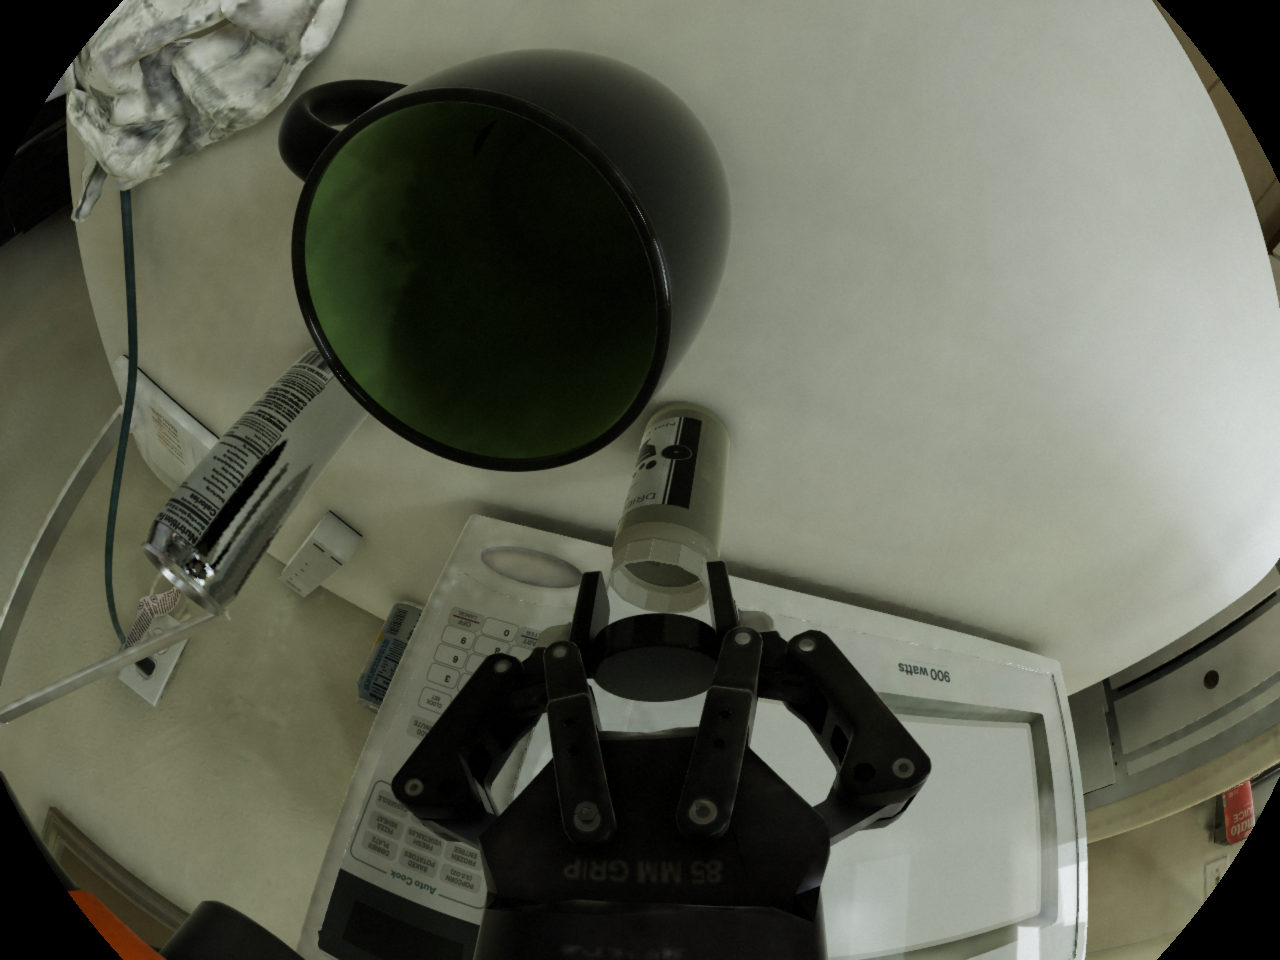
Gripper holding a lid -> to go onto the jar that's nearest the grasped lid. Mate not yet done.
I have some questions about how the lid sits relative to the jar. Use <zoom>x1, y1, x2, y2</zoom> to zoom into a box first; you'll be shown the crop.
<zoom>570, 520, 760, 710</zoom>
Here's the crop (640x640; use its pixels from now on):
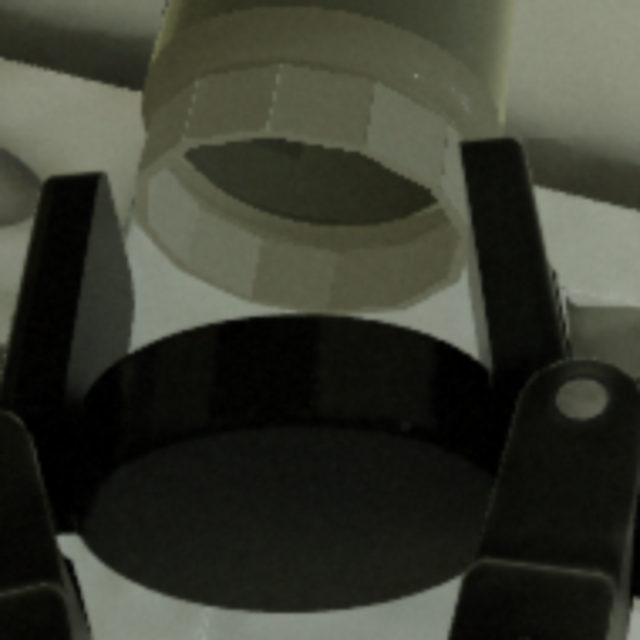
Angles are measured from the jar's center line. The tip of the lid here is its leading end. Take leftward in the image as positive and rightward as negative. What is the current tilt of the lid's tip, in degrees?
10°
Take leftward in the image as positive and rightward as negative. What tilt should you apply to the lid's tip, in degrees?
-10°
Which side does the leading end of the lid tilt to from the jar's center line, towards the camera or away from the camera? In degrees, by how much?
6 degrees away
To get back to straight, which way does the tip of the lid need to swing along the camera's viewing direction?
Toward the camera
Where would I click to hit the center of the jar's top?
[300, 231]
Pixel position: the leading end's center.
[294, 430]
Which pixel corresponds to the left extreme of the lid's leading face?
[78, 419]
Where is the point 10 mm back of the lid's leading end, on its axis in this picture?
[295, 514]
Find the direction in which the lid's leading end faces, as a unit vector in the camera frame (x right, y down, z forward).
[0.01, -0.65, 0.76]
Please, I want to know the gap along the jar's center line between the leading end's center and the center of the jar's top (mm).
24.2
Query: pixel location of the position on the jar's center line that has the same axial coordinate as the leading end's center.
[262, 424]
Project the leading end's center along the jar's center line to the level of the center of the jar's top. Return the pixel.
[330, 236]
